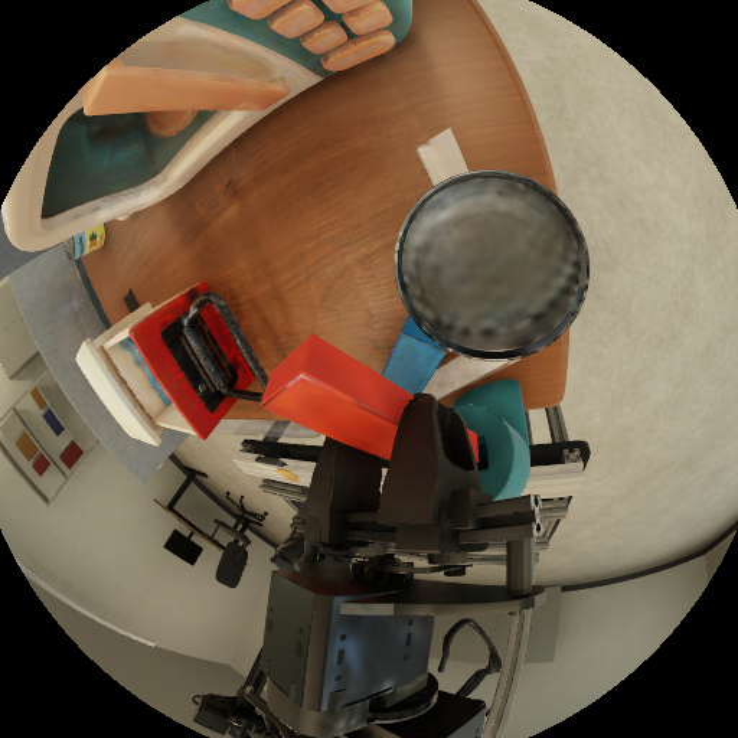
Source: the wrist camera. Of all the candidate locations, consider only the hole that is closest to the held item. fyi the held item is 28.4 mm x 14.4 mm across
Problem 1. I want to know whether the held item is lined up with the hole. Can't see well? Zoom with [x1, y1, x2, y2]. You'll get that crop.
[270, 280, 540, 550]
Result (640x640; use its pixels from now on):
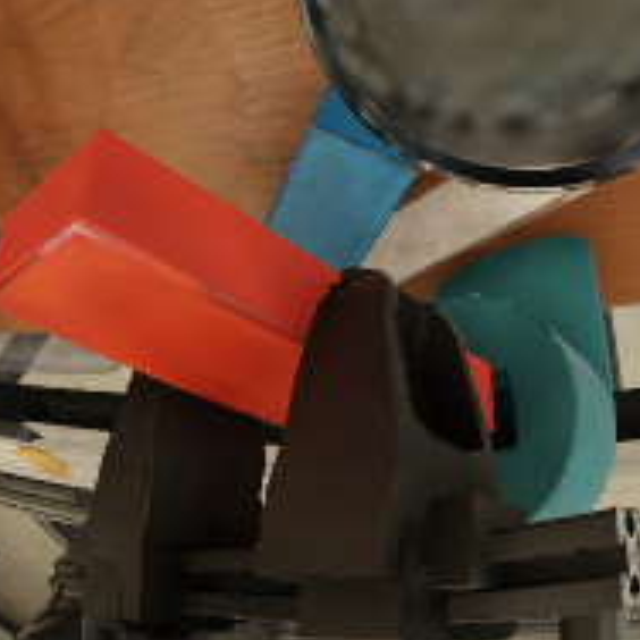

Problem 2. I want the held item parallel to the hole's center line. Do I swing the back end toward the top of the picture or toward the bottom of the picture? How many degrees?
Down, 1 degree

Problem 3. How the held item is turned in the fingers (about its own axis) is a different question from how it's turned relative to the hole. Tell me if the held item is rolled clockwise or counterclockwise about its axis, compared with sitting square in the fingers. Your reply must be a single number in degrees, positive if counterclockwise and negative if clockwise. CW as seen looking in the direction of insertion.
0

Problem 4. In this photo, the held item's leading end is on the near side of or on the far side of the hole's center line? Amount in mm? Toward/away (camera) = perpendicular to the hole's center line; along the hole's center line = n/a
Near side, 0.1 mm

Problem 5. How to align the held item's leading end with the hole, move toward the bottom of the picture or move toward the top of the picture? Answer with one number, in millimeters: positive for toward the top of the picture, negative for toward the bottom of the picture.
-0.3

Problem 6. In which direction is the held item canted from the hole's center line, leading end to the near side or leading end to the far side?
Near side

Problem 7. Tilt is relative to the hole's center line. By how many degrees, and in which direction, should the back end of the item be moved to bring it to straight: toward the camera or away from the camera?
6°, toward the camera

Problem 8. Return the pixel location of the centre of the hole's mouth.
[446, 422]

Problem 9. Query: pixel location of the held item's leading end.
[432, 415]

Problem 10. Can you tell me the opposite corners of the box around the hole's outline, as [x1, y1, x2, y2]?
[383, 367, 518, 472]

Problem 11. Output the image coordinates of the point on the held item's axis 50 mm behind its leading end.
[253, 331]

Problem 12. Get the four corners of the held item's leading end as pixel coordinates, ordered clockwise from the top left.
[376, 398], [490, 363], [496, 433], [376, 461]

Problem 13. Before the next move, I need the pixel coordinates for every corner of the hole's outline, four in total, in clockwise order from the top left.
[383, 399], [509, 367], [518, 447], [385, 472]

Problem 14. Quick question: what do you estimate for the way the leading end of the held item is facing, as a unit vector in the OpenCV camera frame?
[0.74, 0.45, 0.50]

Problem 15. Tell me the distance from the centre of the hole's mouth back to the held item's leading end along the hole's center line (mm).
6.8 mm

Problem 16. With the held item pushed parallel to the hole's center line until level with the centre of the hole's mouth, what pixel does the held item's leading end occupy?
[447, 421]
